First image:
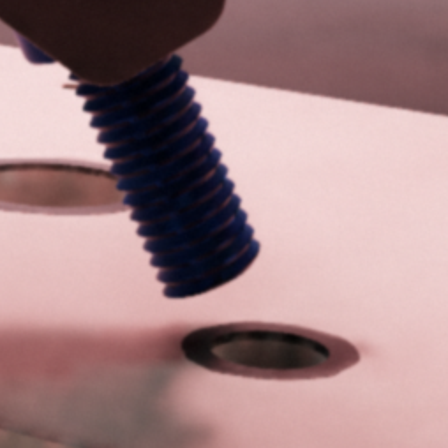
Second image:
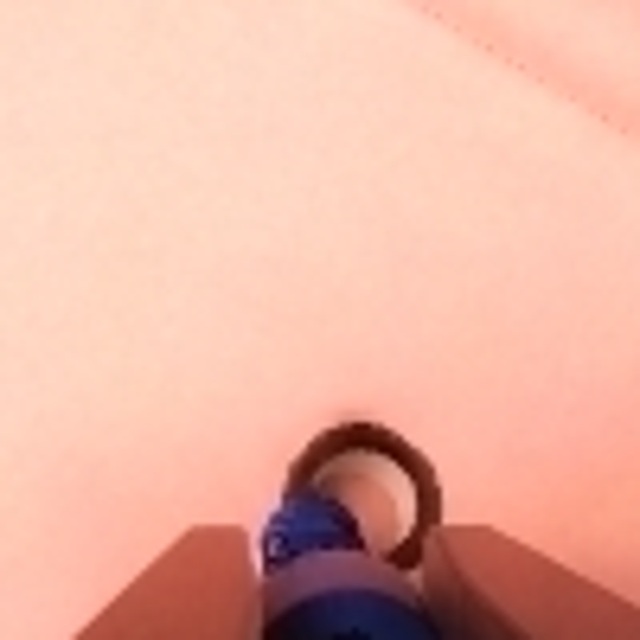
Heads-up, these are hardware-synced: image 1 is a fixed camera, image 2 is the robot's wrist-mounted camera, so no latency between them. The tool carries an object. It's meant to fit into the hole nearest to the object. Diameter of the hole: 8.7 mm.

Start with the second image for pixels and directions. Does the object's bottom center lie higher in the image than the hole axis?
no

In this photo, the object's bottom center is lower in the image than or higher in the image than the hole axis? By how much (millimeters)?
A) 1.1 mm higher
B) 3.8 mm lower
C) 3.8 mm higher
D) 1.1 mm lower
B

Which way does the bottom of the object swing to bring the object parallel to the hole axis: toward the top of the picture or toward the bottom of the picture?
down

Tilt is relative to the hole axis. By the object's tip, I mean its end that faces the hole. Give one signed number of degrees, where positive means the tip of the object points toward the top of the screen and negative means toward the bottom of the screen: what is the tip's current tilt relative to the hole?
26
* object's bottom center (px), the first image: x=212, y=272
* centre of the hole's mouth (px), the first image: x=269, y=349
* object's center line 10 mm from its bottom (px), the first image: x=161, y=152
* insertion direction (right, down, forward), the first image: [-0.08, 0.98, 0.20]
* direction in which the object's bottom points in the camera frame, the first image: [0.36, 0.89, 0.26]
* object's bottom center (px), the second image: x=310, y=542
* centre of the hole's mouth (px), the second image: x=362, y=502
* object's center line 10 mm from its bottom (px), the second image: x=321, y=586
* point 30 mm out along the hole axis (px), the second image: x=417, y=426
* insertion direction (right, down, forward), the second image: [0.01, 0.20, 0.98]
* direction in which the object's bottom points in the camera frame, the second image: [0.01, -0.25, 0.97]
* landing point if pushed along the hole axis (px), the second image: x=305, y=550
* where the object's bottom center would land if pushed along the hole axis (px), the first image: x=208, y=328
